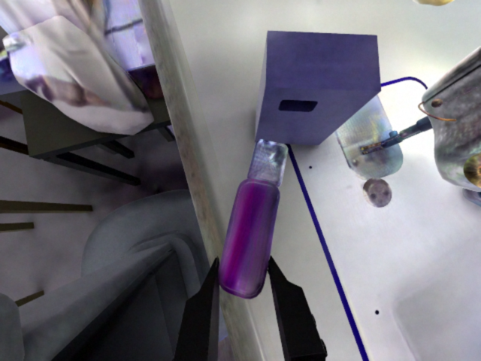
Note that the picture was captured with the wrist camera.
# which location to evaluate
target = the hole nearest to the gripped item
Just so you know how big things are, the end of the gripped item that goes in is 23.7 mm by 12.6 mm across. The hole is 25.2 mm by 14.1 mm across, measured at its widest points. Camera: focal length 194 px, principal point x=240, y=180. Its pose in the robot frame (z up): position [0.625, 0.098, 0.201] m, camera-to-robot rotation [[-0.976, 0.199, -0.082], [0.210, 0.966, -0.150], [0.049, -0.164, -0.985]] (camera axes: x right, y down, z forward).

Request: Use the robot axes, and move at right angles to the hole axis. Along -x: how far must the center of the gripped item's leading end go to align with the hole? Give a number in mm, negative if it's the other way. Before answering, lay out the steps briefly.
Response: Move right ≈ 17.3 mm, along [-0.93, 0.25, 0.26]
Move farther from the camera ≈ -4.4 mm, along [-0.25, 0.07, -0.97]
x: 17.3 × -0.93 + -4.4 × -0.25 = -15.0 mm
So: 15.0
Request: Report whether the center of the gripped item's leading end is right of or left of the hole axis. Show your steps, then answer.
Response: Leading end at x=271, y=144, hole at x=297, y=106
Gap along the axis ≈ 26.0 mm
Pushed straight in, it lands at x=272, y=110
Its miss has a component of 24.4 px left
Scale that way ≈ 1.41 px/mm
Offset = 24.4 / 1.41 = 17.3 mm
So: Left
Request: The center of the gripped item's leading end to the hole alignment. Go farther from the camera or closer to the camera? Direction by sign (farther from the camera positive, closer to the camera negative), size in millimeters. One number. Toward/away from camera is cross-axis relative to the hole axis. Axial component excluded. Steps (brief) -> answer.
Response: Leading end at x=271, y=144, hole at x=297, y=106
Gap along the axis ≈ 26.0 mm
Pushed straight in, it lands at x=272, y=110
Its miss has a component of 3.2 px farther from the camera
Scale that way ≈ 0.73 px/mm
Offset = 3.2 / 0.73 = 4.4 mm
So: -4.4
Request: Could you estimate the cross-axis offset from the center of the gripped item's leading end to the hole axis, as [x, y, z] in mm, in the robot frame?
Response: [-15.0, 4.1, 8.8]
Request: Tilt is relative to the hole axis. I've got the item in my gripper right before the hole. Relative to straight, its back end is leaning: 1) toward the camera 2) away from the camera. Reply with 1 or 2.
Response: 1
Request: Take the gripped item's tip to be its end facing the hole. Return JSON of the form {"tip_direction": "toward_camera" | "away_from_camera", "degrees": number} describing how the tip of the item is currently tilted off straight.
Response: {"tip_direction": "away_from_camera", "degrees": 8}
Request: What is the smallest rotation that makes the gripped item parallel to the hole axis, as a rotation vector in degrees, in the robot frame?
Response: [-5, 1, 11]
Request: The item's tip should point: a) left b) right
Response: a
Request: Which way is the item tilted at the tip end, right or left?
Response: Right
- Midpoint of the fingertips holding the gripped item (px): x=241, y=254
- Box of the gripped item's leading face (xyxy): [256, 137, 288, 150]
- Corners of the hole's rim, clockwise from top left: x=281, y=99, x=319, y=101, x=311, y=112, x=277, y=110
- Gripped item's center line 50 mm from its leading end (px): x=257, y=211
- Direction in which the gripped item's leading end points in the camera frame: [0.23, -0.94, 0.26]
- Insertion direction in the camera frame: [0.05, -0.98, 0.17]
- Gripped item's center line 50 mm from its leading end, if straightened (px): x=270, y=213
